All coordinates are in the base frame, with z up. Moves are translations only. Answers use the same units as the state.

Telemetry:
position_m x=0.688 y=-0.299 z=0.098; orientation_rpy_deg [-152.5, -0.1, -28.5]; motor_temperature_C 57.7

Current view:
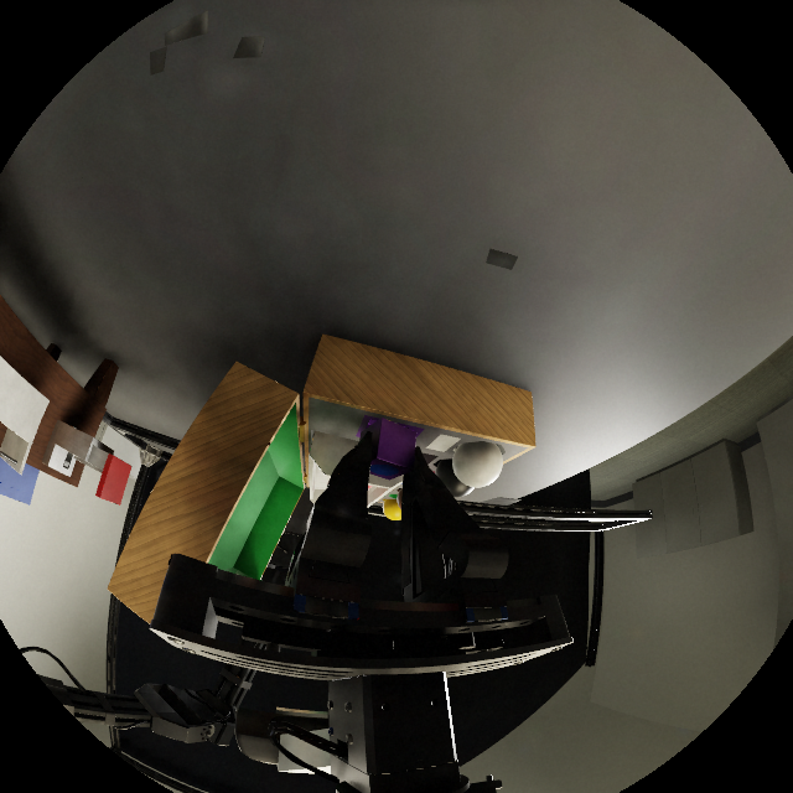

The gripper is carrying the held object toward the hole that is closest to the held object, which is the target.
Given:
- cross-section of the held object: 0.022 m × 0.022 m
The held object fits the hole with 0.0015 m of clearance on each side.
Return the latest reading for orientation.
[-152.5, -0.1, -28.5]
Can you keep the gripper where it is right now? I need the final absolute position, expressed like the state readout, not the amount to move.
x=0.688 y=-0.299 z=0.098
